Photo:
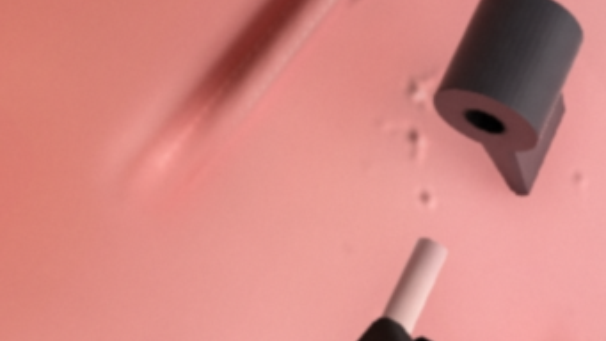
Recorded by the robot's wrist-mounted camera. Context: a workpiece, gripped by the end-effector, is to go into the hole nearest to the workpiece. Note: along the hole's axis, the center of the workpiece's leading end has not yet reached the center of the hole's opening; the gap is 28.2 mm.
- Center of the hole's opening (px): (484, 121)
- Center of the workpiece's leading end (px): (433, 243)
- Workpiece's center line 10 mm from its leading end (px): (405, 303)
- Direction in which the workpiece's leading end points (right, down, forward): [0.42, -0.89, 0.18]
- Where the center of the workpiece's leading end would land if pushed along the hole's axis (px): (505, 87)
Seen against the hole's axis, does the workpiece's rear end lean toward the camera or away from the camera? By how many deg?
Away, 4°
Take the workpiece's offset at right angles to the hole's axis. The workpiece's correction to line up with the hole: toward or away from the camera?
Away
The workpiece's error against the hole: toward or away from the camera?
Toward
